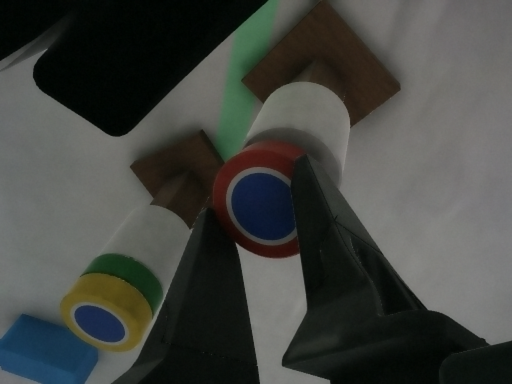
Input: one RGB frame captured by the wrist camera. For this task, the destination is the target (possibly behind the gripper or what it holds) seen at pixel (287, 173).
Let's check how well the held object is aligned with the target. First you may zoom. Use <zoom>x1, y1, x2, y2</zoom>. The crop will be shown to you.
<zoom>170, 50, 400, 280</zoom>
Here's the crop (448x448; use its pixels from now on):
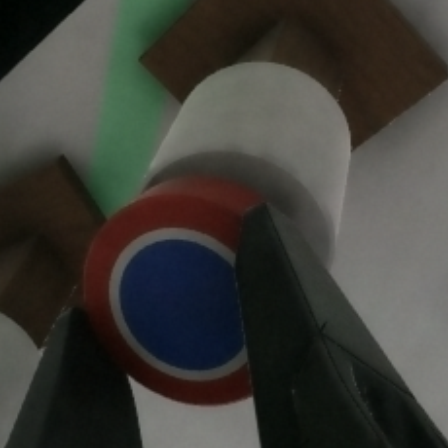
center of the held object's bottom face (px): [209, 279]
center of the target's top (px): [228, 241]
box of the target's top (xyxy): [127, 146, 334, 325]
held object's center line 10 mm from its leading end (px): [190, 300]
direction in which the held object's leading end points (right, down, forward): [0.38, -0.37, 0.85]
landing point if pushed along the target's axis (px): [216, 258]
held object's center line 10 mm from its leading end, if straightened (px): [198, 310]

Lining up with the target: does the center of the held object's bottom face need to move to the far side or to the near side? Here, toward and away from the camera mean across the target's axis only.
near side

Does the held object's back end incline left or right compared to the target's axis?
left

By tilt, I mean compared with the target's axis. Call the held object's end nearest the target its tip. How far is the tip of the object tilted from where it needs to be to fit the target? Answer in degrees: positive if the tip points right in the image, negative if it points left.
+12°

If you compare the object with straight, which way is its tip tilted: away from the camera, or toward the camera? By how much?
Away from the camera, 8 degrees
